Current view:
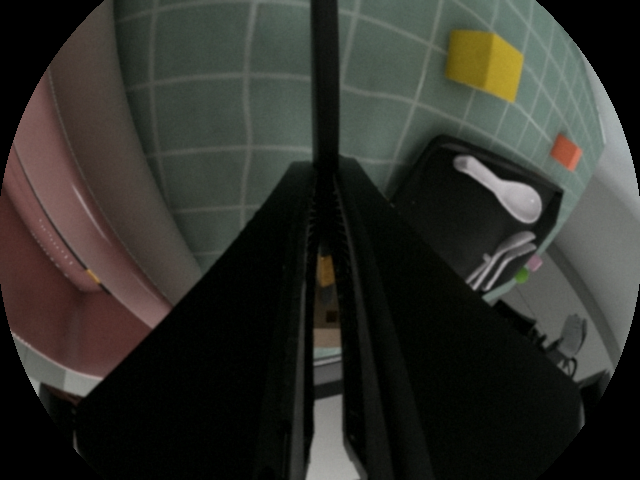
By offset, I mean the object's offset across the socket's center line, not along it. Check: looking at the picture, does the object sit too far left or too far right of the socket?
Too far left

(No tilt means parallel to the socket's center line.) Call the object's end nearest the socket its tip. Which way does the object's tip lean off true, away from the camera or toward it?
Away

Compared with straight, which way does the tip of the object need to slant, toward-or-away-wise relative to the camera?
Toward the camera

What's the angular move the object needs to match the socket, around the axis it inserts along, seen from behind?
22 degrees clockwise

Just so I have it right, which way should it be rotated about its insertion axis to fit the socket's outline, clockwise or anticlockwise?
Clockwise

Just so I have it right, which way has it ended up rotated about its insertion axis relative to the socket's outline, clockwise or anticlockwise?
Anticlockwise

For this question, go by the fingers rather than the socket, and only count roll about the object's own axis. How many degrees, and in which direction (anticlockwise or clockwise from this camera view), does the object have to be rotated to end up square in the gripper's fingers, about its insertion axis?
21°, clockwise

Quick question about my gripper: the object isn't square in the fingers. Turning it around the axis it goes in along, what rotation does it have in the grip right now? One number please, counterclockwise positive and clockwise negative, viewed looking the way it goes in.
21°
